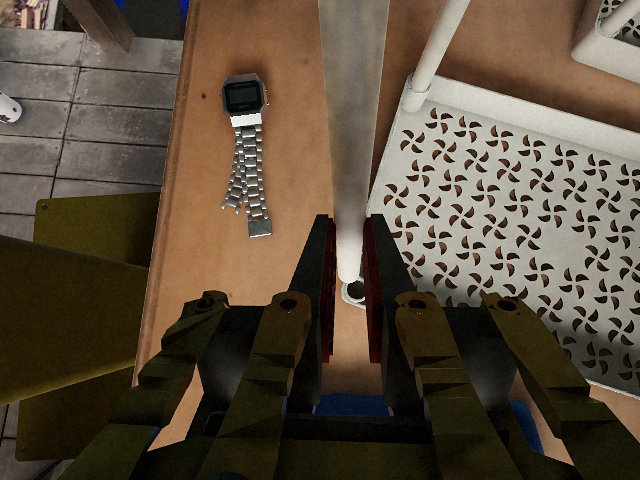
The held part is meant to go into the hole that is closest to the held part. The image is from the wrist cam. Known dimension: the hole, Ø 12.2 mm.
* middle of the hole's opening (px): [357, 289]
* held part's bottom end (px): [348, 272]
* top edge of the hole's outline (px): [356, 279]
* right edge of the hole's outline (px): [367, 289]
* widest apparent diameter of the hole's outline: 20 px
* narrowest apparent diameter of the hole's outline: 20 px
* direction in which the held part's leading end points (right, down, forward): [0.07, 0.38, 0.92]
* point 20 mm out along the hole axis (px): [360, 287]
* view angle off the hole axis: 6.2°
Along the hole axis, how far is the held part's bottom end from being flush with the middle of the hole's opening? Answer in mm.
Can't tell exactly from nearly end-on: probably 10 to 34 mm. A side view would help.
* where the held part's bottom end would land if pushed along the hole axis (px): [346, 275]
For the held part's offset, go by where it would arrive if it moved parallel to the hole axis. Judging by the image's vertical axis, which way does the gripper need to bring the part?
Down
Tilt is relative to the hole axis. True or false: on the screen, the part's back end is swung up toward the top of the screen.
True
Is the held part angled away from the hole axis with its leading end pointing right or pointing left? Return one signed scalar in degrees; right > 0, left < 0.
3.7
